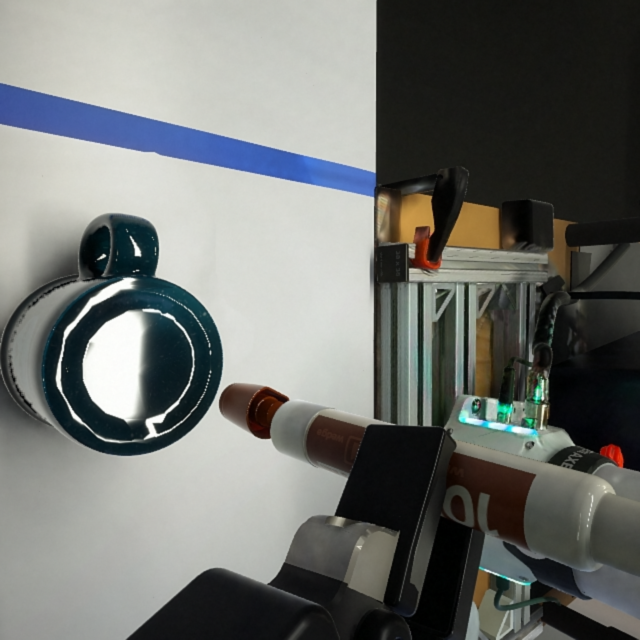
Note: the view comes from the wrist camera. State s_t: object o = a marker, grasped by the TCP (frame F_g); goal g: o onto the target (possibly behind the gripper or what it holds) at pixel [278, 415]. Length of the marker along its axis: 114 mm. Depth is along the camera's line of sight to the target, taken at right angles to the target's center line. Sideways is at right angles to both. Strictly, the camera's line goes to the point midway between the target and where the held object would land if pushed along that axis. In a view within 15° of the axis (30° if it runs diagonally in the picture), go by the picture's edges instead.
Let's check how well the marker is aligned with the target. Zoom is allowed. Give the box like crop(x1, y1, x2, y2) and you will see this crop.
crop(220, 340, 370, 490)
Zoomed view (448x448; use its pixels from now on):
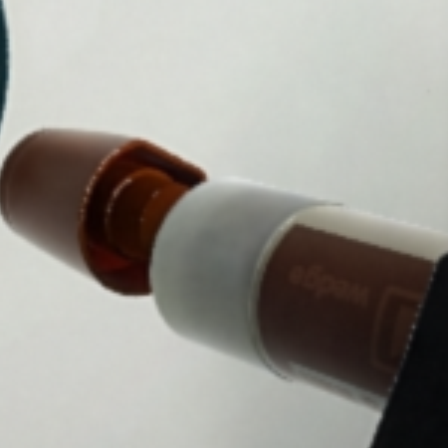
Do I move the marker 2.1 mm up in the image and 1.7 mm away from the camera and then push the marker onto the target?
Yes. It's already straight, so go ahead.
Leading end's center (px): (217, 259)
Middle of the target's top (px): (173, 224)
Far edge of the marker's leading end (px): (276, 278)
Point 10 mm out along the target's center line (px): (226, 241)
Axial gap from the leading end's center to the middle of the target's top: 11.5 mm
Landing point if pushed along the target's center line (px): (155, 239)
